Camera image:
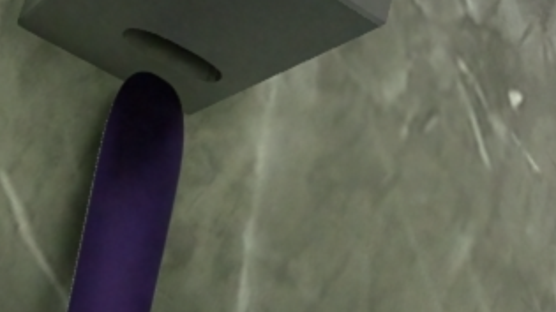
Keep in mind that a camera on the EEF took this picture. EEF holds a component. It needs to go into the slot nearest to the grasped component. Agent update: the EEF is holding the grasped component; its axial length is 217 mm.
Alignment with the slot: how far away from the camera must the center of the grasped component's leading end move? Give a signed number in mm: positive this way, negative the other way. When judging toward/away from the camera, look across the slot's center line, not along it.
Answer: -3

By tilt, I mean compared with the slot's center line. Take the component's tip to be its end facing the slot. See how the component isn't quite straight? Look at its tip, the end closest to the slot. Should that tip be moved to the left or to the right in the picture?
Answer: Right

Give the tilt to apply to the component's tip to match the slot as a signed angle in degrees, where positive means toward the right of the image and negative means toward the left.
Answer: +4°

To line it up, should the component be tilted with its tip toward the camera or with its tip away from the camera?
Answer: Tilt it 12° with its tip toward the camera.

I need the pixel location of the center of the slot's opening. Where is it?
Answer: (172, 55)

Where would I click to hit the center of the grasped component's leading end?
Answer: (157, 79)

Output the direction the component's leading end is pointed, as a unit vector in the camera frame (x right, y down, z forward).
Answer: [0.21, -0.87, 0.45]

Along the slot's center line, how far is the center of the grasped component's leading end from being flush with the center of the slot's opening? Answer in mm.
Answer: 5 mm

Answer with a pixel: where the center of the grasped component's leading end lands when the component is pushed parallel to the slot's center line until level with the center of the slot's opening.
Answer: (163, 59)
